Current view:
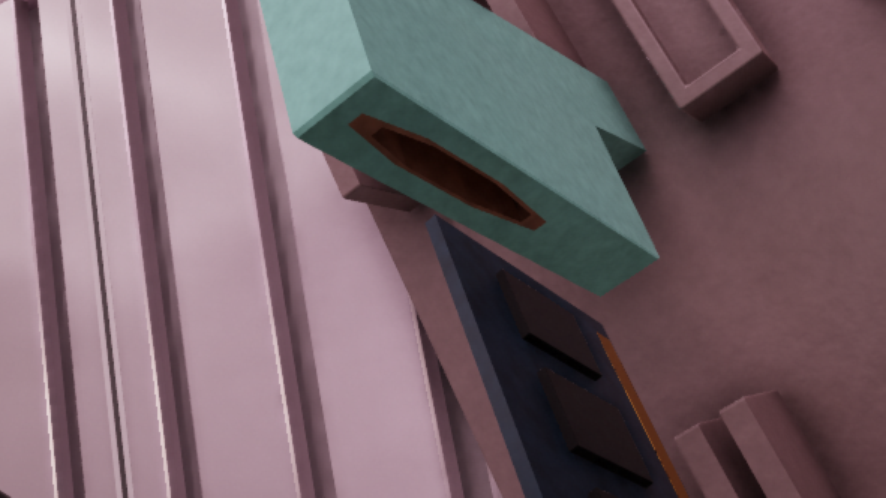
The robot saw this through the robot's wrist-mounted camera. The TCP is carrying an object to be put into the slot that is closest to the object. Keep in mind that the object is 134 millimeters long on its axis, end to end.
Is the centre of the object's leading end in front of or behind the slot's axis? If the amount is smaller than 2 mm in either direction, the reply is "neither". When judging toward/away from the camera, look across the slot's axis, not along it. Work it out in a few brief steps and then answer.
Leading end at (521, 277), slot at (458, 179)
Gap along the axis ≈ 20.4 mm
Pushed straight in, it lands at (468, 140)
Its miss has a component of 33.1 px toward the viewer
Scale that way ≈ 4.94 px/mm
Offset = 33.1 / 4.94 = 6.7 mm
Final answer: In front

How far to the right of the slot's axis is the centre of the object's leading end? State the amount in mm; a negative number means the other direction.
2.8

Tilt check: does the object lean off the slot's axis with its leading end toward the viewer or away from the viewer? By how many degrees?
Away, 11°
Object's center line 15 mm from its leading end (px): (569, 383)
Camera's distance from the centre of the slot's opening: 12.5 cm
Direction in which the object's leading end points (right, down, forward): [-0.34, -0.62, 0.71]
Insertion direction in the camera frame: [-0.33, -0.75, 0.57]
